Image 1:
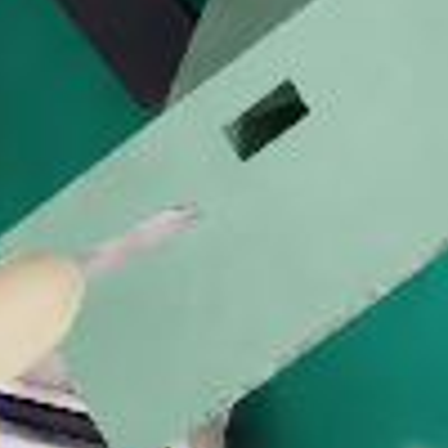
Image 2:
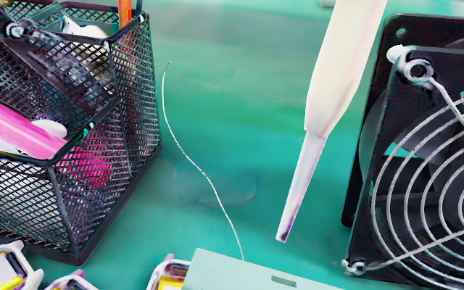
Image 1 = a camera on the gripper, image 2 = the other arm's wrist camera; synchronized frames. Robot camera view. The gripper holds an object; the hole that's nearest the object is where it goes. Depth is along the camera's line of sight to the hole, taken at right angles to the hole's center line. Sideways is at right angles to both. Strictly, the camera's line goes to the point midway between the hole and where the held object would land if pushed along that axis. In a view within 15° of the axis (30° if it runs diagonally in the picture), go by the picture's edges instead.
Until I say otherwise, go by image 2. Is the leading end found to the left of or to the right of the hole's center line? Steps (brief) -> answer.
Leading end at (280, 240), hole at (283, 281)
Gap along the axis ≈ 12.9 mm
Pushed straight in, it lands at (267, 282)
Its miss has a component of 15.8 px left
Scale that way ≈ 3.68 px/mm
Offset = 15.8 / 3.68 = 4.3 mm
So: left
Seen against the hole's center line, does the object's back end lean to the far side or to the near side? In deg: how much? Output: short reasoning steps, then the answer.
If it were straight, the object would be seen about 66° from end-on
It's seen about 65° from end-on
Its back end leans 66 - 65 = 1° to the near side, so its leading end points to the far side
So: near side, 1°
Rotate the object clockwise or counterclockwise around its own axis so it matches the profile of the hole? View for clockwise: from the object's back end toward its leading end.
counterclockwise
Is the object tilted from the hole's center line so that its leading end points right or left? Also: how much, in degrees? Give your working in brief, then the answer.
Leading end at (280, 240)
50 mm back along its center line: (342, 56)
If it were straight, that would be at (339, 55)
The difference has a component of 3.7 px right
At about 4.26 px/mm, that's 3.7 / 4.26 = 0.9 mm
Its back end leans asin(0.9 / 50) = 1° that way, so its leading end points left
So: left, 1°
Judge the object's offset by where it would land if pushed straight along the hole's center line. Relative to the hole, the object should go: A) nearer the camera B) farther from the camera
B
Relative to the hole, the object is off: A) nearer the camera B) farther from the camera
A
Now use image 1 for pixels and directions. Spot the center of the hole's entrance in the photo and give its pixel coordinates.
(265, 121)
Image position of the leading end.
(187, 211)
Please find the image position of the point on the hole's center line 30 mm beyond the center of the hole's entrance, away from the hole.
(136, 171)
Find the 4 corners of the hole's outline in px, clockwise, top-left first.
(220, 129), (288, 77), (311, 112), (242, 164)
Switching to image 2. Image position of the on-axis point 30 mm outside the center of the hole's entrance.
(316, 183)
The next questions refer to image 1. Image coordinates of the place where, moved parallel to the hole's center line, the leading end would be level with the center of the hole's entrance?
(240, 187)
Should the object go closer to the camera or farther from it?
Closer
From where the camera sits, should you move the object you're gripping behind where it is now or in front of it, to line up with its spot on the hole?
In front
